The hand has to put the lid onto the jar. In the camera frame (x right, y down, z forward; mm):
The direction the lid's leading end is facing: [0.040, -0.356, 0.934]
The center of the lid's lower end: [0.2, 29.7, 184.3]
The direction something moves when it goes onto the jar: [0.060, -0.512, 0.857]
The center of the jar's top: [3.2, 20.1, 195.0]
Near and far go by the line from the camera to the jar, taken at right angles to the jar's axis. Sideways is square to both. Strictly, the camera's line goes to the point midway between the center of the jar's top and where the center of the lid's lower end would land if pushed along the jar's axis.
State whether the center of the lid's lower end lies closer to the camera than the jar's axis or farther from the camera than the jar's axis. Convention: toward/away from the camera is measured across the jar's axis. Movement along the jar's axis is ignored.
farther
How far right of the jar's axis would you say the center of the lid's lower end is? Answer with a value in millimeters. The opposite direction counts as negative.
-2
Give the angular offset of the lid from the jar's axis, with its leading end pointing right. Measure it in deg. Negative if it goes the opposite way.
0
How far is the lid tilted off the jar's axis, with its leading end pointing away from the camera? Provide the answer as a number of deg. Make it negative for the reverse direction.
10
